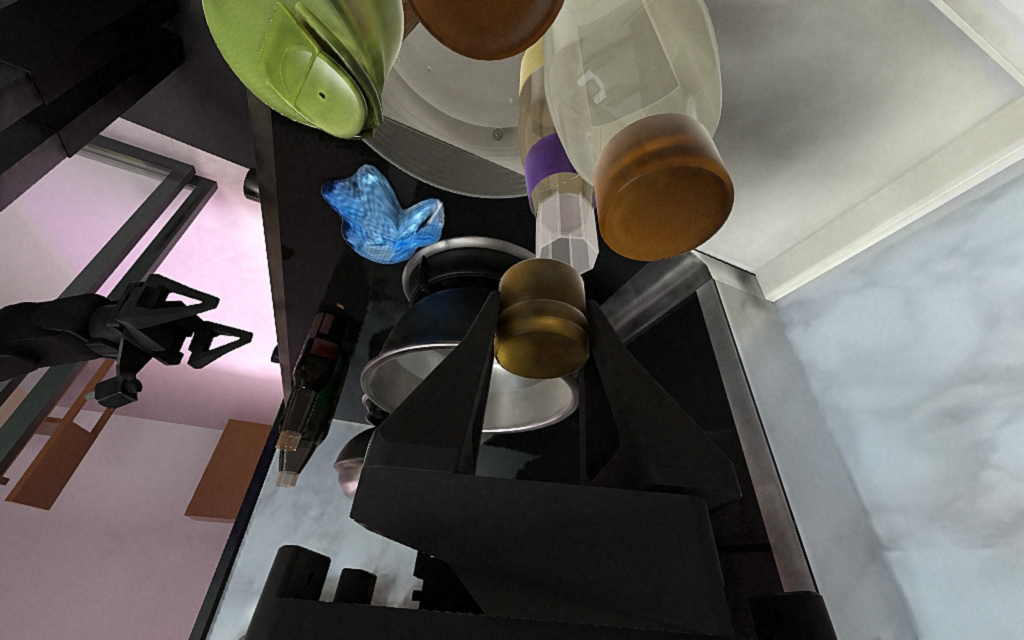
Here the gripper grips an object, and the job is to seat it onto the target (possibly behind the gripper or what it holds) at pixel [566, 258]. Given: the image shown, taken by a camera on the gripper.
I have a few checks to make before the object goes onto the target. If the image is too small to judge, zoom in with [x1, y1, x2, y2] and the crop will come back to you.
[440, 150, 680, 390]
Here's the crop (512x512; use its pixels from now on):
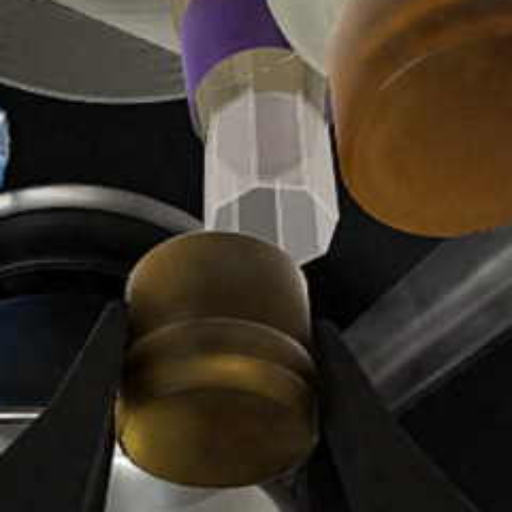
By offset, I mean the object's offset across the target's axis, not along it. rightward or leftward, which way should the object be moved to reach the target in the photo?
rightward
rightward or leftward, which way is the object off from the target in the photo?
leftward
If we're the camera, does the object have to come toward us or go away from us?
away from us
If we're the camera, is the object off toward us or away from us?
toward us
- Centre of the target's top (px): [269, 230]
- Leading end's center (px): [215, 294]
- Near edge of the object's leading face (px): [211, 227]
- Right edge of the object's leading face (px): [306, 290]
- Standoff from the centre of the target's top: 22 mm
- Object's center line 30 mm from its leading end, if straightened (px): [216, 432]
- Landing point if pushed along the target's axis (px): [215, 210]
